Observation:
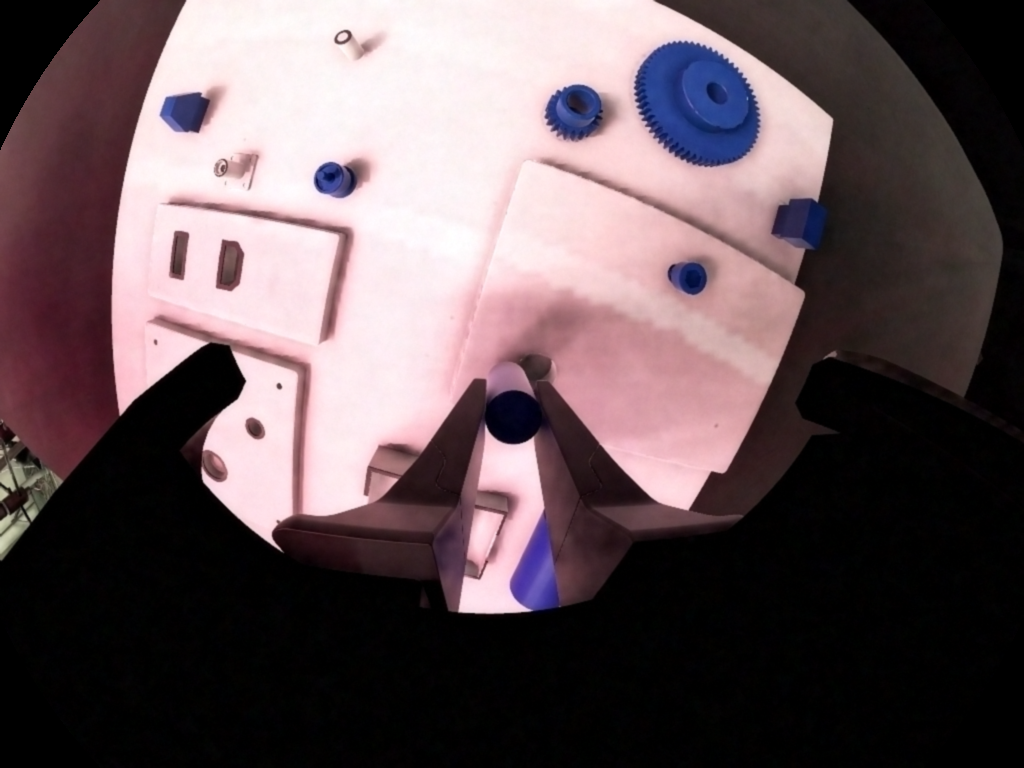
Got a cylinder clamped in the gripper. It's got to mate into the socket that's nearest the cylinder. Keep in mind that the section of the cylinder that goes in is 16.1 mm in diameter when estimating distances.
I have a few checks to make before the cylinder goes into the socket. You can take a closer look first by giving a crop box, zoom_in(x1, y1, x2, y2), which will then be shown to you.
zoom_in(430, 320, 600, 490)
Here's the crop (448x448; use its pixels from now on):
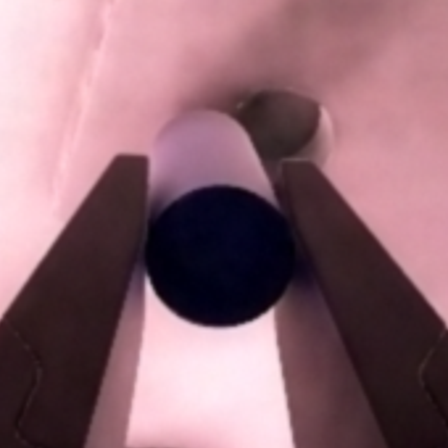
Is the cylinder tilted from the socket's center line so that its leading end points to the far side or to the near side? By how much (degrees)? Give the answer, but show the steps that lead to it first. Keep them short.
Leading end at (202, 160)
30 mm back along its center line: (210, 210)
If it were straight, that would be at (209, 242)
The difference has a component of 29.9 px to the near side
At about 7.35 px/mm, that's 29.9 / 7.35 = 4.1 mm
Its rear end leans asin(4.1 / 30) = 8° that way, so its leading end points to the far side
Final answer: far side, 8°
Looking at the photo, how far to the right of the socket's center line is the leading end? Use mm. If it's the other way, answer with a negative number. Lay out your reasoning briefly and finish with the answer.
Leading end at (202, 160), socket at (279, 139)
Gap along the axis ≈ 4.8 mm
Pushed straight in, it lands at (201, 150)
Its miss has a component of 79.3 px left
Scale that way ≈ 6.37 px/mm
Offset = 79.3 / 6.37 = 12.4 mm
Final answer: -12.4
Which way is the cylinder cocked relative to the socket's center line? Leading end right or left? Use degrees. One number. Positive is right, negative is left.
-2
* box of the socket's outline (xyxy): [226, 88, 332, 189]
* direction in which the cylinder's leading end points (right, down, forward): [-0.05, -0.21, 0.98]
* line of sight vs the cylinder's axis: 12°
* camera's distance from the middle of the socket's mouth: 16.1 cm
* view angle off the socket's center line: 20°
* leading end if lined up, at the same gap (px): (283, 149)
